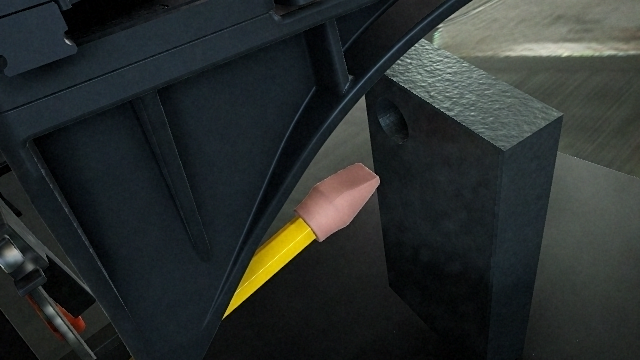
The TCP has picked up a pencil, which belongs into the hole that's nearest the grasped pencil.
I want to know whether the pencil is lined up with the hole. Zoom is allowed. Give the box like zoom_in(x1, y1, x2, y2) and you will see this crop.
zoom_in(140, 20, 420, 300)
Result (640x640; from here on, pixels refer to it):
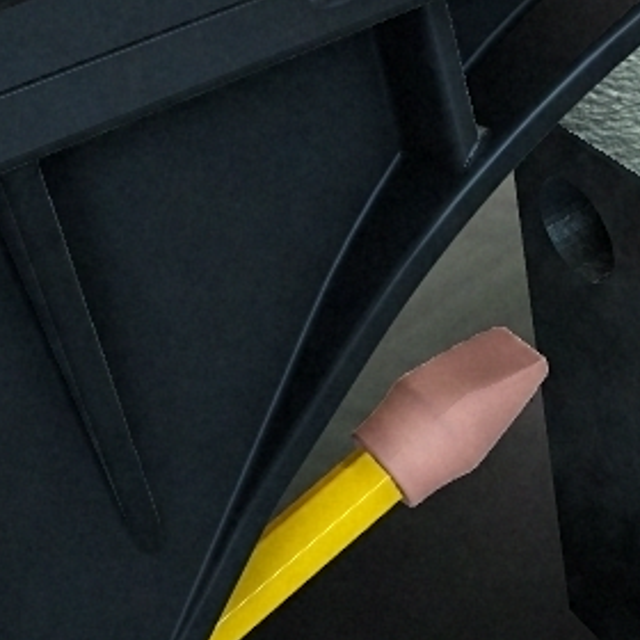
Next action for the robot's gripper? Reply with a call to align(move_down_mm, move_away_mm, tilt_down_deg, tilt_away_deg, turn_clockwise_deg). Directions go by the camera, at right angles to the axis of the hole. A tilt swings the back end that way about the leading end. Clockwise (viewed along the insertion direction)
align(-9.1, 0.7, -10, -7, 0)
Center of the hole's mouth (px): (575, 230)
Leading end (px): (526, 345)
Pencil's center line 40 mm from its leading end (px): (269, 568)
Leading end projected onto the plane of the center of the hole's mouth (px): (615, 293)
